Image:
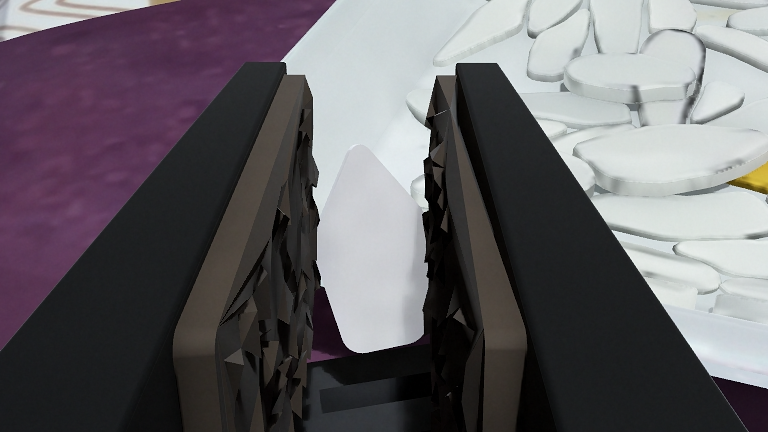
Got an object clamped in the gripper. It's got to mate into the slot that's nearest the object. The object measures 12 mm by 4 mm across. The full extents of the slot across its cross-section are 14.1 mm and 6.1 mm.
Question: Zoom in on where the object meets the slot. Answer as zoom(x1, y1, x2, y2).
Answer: zoom(200, 0, 620, 420)
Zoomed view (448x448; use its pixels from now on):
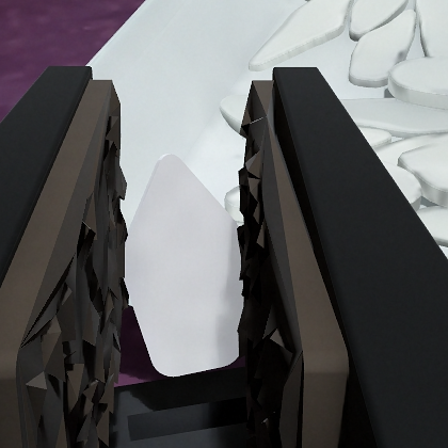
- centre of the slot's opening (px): (198, 416)
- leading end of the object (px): (196, 368)
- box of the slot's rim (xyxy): [127, 394, 273, 441]
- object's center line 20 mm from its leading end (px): (172, 167)
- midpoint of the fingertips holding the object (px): (182, 201)
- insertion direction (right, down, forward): [0.12, 0.97, 0.21]
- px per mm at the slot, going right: 10.0
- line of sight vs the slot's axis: 65.7°
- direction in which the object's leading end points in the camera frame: [0.12, 0.99, 0.10]
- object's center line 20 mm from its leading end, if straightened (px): (171, 169)
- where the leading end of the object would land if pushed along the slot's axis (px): (202, 414)

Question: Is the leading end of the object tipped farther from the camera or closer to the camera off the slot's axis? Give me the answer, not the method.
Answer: closer

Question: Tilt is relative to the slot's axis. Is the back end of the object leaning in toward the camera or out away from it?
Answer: away

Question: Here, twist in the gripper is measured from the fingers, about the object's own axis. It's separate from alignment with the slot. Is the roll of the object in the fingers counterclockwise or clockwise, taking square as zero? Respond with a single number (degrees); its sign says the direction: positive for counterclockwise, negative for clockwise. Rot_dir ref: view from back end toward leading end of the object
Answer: 7.6
